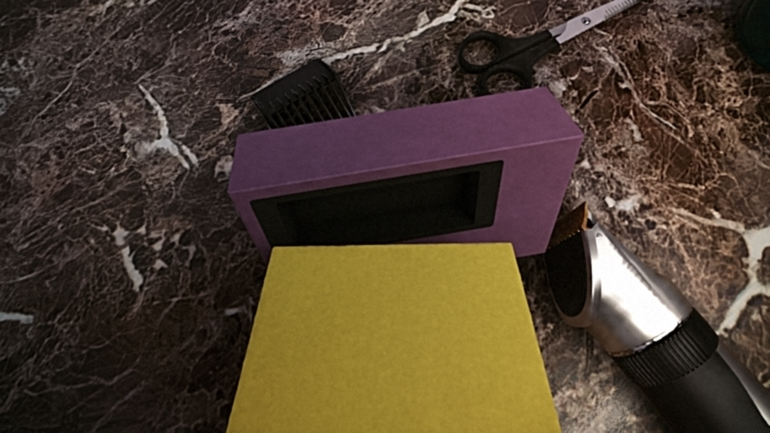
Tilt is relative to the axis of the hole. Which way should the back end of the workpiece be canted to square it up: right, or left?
It should be canted right.

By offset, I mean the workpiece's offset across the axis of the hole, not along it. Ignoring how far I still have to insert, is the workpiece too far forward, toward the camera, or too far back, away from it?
It's too far forward.

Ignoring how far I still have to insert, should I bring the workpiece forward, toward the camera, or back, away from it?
I should bring it back.

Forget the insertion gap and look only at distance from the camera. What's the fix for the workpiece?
Move it away from the camera.

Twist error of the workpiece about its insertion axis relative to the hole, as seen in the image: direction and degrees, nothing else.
clockwise 3°

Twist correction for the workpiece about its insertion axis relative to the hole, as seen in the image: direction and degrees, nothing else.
counterclockwise 3°
